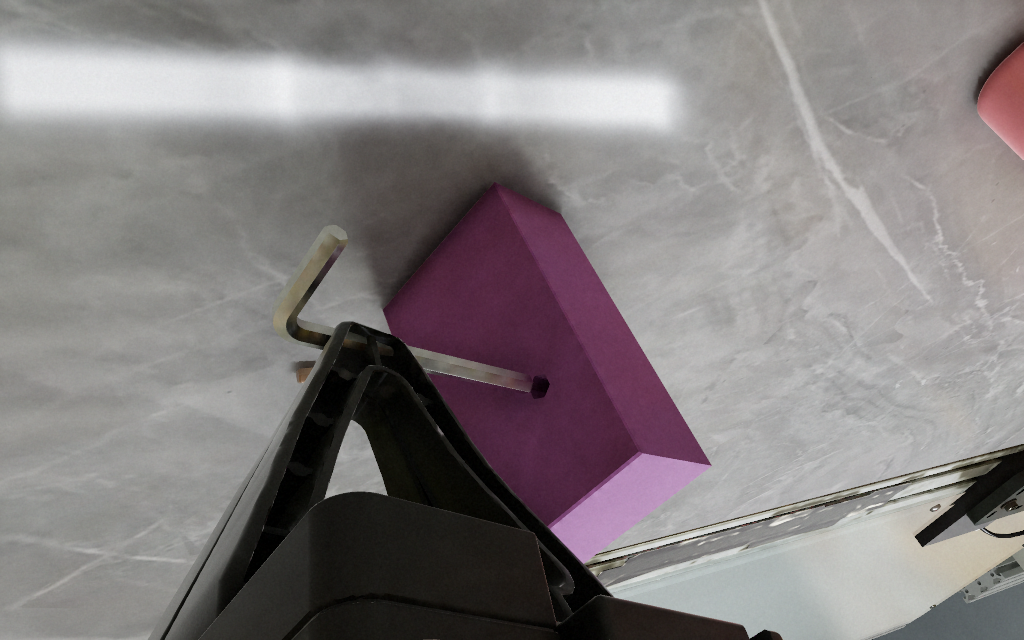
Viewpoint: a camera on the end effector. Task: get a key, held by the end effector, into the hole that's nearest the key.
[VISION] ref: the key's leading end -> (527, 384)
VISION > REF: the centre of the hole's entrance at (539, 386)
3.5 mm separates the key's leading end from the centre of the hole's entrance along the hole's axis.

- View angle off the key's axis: 48.6 degrees
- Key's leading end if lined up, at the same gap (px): (528, 384)
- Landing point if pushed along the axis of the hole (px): (538, 387)
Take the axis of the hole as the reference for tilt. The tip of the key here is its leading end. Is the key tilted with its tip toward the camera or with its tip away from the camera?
It's tilted 5.2° with its tip toward the camera.
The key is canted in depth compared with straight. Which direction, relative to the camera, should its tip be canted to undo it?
Away from the camera
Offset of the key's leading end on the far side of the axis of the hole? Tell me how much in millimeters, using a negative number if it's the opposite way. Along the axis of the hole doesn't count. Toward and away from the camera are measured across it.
0.2
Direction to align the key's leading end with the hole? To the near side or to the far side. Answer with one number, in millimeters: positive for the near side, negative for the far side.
0.2
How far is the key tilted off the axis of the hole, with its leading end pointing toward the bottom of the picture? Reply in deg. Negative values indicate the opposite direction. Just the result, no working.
0.0
